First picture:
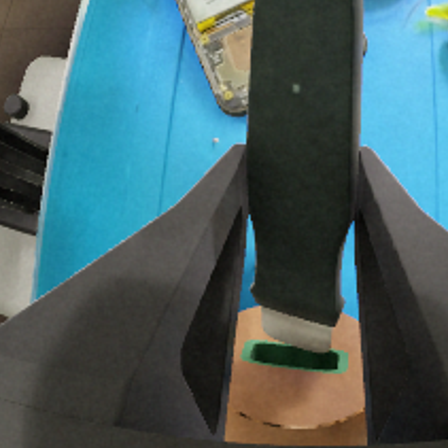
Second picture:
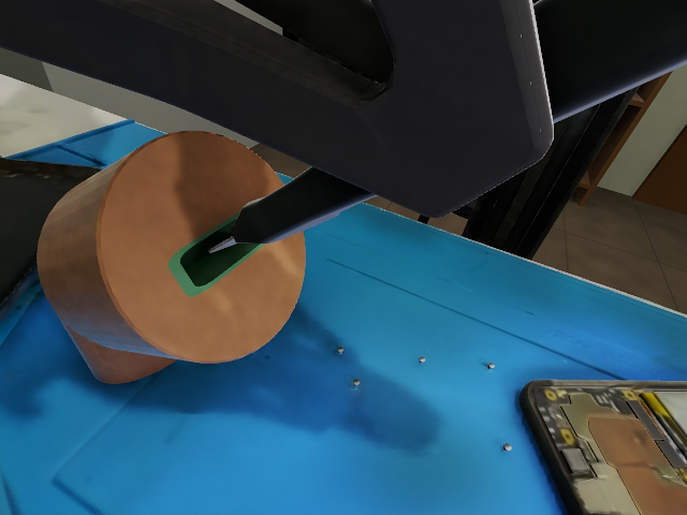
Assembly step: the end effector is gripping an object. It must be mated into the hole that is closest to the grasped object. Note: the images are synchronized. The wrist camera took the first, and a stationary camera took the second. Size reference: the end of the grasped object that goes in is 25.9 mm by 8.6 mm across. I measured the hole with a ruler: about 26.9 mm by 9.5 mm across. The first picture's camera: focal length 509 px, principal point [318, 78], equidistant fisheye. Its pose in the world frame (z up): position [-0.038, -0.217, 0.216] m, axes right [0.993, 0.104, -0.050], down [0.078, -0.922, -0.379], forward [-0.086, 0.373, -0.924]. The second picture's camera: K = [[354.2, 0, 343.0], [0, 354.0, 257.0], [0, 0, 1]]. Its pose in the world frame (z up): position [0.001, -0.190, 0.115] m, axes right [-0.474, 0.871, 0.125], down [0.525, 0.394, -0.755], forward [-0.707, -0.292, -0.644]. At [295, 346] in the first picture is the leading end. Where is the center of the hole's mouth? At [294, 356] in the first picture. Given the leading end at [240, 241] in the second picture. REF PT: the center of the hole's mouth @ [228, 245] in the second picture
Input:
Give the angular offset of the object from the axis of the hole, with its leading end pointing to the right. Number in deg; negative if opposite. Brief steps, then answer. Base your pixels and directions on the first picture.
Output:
Leading end at [295, 346]
50 mm back along its center line: [300, 219]
If it were straight, that would be at [302, 199]
The difference has a component of 1.5 px to the left
At about 4.05 px/mm, that's 1.5 / 4.05 = 0.4 mm
Its tail end leans asin(0.4 / 50) = 0° that way
Answer: 0
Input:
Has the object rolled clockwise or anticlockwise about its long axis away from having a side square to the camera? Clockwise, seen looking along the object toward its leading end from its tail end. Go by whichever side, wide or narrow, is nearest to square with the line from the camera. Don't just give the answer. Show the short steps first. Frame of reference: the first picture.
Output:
Across its leading end, its midline runs from [266, 336] to [324, 355]
Square to the camera, that would run from [264, 344] to [326, 347]
So it's rolled about 20° clockwise
Answer: Clockwise
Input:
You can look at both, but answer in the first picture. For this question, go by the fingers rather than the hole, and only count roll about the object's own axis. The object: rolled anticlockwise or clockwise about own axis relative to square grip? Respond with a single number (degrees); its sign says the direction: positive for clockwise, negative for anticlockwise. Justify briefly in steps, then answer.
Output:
Across its leading end, its midline runs from [266, 336] to [324, 355]
Square in the fingers, that would run from [264, 344] to [326, 346]
So it's rolled about 20° clockwise
Answer: 20
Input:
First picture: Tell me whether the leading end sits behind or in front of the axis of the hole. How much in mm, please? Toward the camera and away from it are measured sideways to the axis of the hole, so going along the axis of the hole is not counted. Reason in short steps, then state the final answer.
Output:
The first picture: leading end at [295, 346], hole at [294, 356]
The second picture: leading end at [240, 241], hole at [228, 245]
Let g be the gap along the axis, d the offset away from the first picture's camera, and s the offset to the right in the first picture
s ≈ 0.0 mm
In the first picture it looks 3.3 mm out along the axis: 0.73 g + 0.68 d = 3.3
In the second picture it looks -0.5 mm across the axis (down is positive): 0.89 d + 0.46 s = -0.5
Solving: g = 5.0 mm, d = -0.6 mm
Answer: In front, 0.6 mm
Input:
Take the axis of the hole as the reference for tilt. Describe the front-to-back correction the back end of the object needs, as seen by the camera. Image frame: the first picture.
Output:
Leaning away from the camera
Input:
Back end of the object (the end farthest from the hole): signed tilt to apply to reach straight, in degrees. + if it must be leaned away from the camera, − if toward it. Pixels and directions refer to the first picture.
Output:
11°
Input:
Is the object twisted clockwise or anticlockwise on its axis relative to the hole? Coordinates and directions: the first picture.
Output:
Clockwise
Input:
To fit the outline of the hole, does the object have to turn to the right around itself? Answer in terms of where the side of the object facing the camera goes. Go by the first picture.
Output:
Yes
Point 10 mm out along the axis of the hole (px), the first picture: [296, 332]
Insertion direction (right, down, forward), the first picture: [-0.06, 0.98, 0.20]
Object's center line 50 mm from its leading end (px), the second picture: [406, 151]
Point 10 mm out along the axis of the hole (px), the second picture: [253, 240]
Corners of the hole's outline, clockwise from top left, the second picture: [176, 256], [254, 206], [269, 236], [198, 291]
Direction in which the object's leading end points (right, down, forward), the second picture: [-0.70, 0.24, 0.67]
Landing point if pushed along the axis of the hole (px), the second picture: [227, 243]
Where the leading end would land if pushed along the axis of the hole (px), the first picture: [294, 357]
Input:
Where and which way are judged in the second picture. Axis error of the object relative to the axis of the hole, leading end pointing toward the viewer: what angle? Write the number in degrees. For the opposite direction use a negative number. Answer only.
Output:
-5
